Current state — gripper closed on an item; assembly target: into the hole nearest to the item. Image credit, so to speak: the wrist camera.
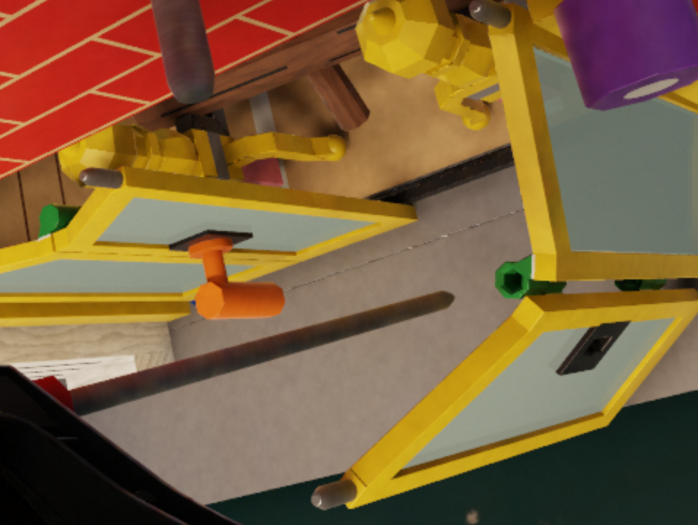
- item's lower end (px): (452,297)
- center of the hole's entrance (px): (511,280)
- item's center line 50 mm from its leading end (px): (317,335)
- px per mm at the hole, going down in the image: 4.3
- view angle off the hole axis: 23.8°
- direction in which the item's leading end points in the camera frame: [0.60, -0.02, 0.80]
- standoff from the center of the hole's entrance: 25.5 mm
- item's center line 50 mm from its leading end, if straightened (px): (327,298)
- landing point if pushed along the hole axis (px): (500,296)
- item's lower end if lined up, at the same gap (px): (463,279)
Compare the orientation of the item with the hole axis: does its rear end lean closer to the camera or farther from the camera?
farther
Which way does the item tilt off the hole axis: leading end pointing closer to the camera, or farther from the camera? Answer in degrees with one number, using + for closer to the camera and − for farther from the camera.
2.9
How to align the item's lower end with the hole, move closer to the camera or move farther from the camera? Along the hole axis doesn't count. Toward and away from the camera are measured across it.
closer
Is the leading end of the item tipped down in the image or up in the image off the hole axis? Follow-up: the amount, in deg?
up, 7.6°
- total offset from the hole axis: 4.8 mm
